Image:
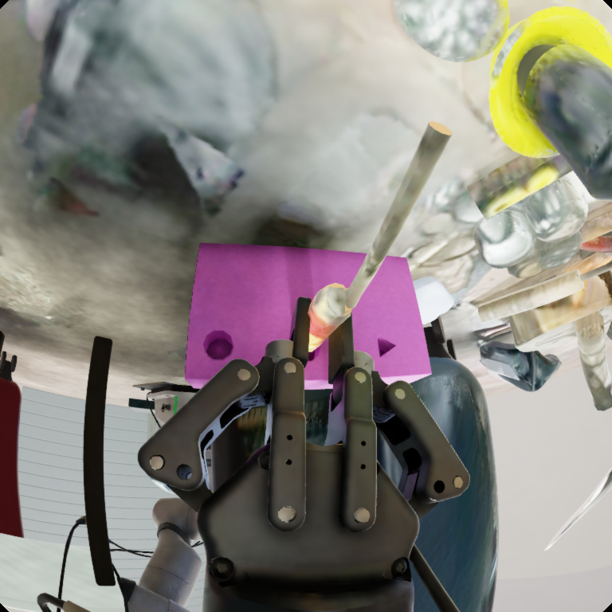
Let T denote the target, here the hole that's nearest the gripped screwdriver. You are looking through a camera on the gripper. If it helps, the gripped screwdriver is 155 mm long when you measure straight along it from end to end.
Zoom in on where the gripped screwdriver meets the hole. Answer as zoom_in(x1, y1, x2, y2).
zoom_in(270, 260, 370, 360)
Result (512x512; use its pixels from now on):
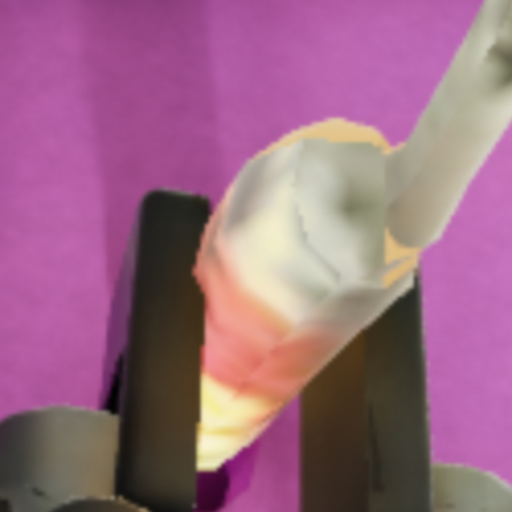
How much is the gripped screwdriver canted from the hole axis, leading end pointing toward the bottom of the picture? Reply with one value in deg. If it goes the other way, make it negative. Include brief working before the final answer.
Leading end at [190, 403]
50 mm back along its center line: [278, 267]
If it were straight, that would be at [293, 238]
The difference has a component of 29.7 px toward the bottom of the picture
At about 9.26 px/mm, that's 29.7 / 9.26 = 3.2 mm
Its rear end leans asin(3.2 / 50) = 4° that way, so its leading end points toward the top of the picture
Final answer: -4
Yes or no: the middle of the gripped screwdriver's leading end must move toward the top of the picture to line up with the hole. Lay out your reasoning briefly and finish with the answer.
Leading end at [190, 403], hole at [184, 442]
Gap along the axis ≈ 2.0 mm
Pushed straight in, it lands at [187, 408]
Its miss has a component of 33.8 px toward the top of the picture
Scale that way ≈ 7.34 px/mm
Offset = 33.8 / 7.34 = 4.6 mm
Final answer: No
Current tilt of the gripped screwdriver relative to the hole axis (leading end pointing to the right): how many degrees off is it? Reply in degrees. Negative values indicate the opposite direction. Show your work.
Leading end at [190, 403]
50 mm back along its center line: [278, 267]
If it were straight, that would be at [293, 238]
The difference has a component of 15.8 px to the left
At about 9.98 px/mm, that's 15.8 / 9.98 = 1.6 mm
Its rear end leans asin(1.6 / 50) = 2° that way, so its leading end points to the right
Final answer: 2
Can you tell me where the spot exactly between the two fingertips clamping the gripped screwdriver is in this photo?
[258, 267]
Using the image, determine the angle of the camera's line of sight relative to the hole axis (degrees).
21
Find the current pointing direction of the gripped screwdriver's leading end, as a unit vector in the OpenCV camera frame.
[-0.16, 0.37, 0.91]
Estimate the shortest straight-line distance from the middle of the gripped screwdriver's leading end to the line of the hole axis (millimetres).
4.6
